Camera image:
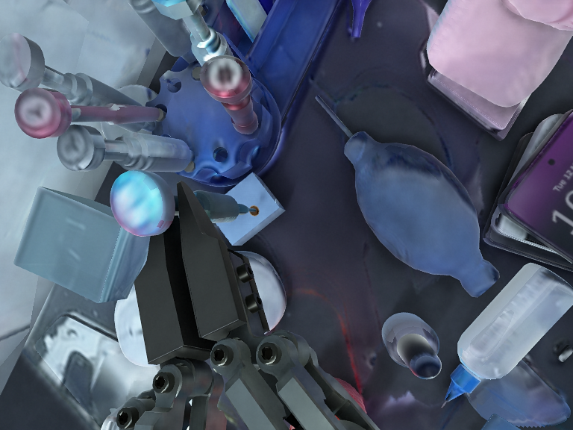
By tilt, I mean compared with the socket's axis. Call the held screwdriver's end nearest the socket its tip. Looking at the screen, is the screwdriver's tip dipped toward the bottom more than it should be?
No
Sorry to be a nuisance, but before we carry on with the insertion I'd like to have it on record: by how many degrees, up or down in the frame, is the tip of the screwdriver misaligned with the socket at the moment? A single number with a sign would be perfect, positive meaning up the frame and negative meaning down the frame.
+3°
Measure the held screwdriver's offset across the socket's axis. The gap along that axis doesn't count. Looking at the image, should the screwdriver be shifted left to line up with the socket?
Yes
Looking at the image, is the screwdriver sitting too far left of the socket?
No
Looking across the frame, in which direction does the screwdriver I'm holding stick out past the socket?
To the right.
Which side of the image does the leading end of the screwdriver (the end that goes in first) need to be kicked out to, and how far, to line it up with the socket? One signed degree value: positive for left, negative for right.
5°
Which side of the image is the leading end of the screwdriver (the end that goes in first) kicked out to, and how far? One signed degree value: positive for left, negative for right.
-5°
